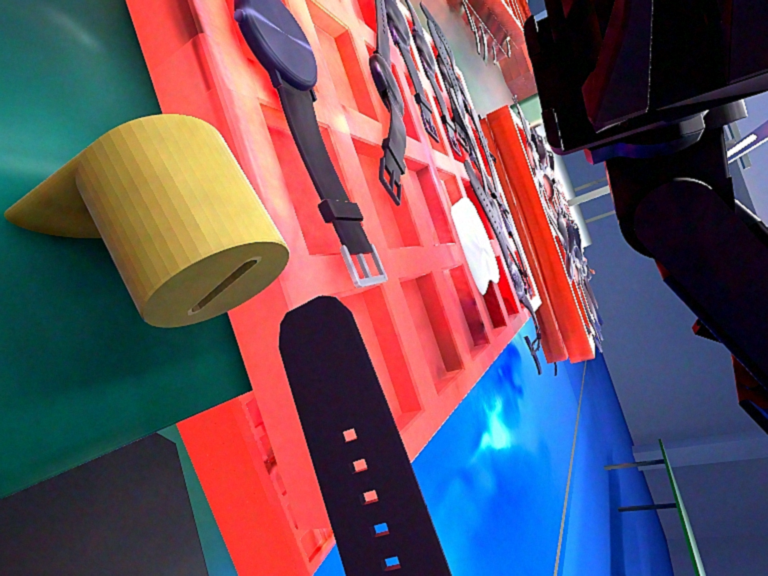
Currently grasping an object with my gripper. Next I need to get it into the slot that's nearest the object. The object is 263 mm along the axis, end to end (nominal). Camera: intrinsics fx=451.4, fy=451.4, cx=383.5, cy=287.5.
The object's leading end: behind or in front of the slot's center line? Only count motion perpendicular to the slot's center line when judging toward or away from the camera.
in front

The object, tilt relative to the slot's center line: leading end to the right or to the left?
right

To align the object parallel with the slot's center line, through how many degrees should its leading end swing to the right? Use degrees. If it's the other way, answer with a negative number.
-11
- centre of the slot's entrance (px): (221, 286)
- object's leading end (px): (305, 304)
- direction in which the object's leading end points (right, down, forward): [-0.35, -0.91, 0.25]
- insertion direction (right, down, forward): [-0.53, -0.82, 0.21]
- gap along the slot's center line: 0.0156 m
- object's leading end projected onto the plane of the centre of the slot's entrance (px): (272, 248)
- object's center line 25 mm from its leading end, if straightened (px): (362, 401)
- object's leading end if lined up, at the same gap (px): (252, 342)
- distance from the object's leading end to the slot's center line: 0.0158 m
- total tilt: 11°
